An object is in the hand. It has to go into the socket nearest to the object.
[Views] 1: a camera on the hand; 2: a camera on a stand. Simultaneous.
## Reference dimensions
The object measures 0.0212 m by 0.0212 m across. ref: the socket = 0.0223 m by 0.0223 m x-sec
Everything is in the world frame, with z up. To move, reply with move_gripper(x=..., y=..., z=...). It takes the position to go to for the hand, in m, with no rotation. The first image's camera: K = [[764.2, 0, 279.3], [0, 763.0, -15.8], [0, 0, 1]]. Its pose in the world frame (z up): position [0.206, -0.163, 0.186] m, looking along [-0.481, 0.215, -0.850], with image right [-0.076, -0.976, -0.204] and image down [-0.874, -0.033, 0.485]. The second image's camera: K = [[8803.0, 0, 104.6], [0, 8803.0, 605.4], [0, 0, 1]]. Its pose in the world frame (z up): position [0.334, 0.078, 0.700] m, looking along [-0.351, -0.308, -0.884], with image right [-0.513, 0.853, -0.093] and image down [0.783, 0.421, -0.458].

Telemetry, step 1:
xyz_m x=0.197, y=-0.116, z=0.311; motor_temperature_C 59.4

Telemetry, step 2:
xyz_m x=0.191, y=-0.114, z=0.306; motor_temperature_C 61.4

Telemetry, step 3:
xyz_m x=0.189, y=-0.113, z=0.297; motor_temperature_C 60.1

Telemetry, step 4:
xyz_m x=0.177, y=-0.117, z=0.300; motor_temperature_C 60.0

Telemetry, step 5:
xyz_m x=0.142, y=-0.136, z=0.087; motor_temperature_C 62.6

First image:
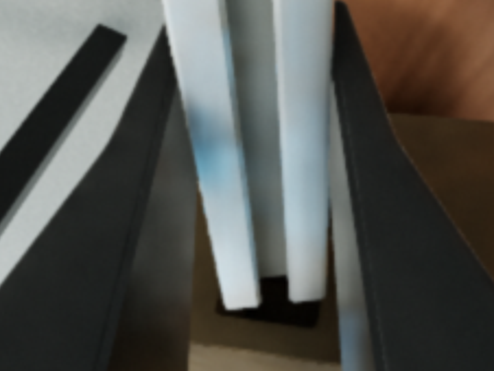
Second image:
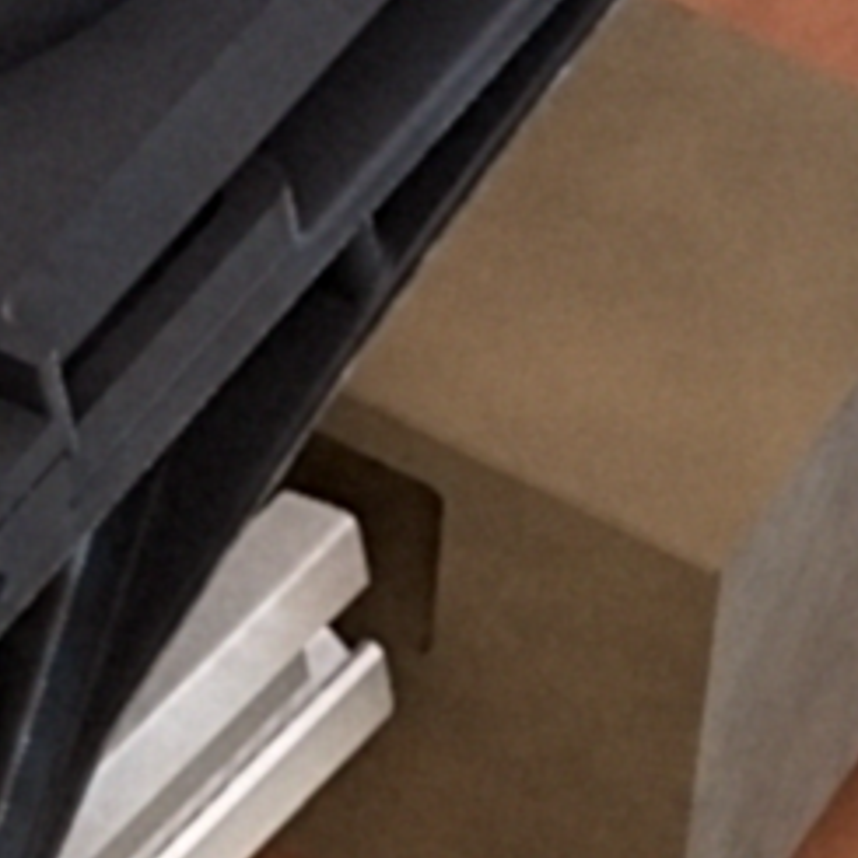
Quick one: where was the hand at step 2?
x=0.191, y=-0.114, z=0.306
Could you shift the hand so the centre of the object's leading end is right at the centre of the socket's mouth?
move_gripper(x=0.135, y=-0.136, z=0.085)
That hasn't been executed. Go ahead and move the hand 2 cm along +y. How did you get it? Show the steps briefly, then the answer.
Now at x=0.142, y=-0.136, z=0.087
Move by x=0.000, y=0.020, z=0.000
x: 0.142 + 0.000 = 0.142
y: -0.136 + 0.020 = -0.116
z: 0.087 + 0.000 = 0.087
So: move_gripper(x=0.142, y=-0.116, z=0.087)
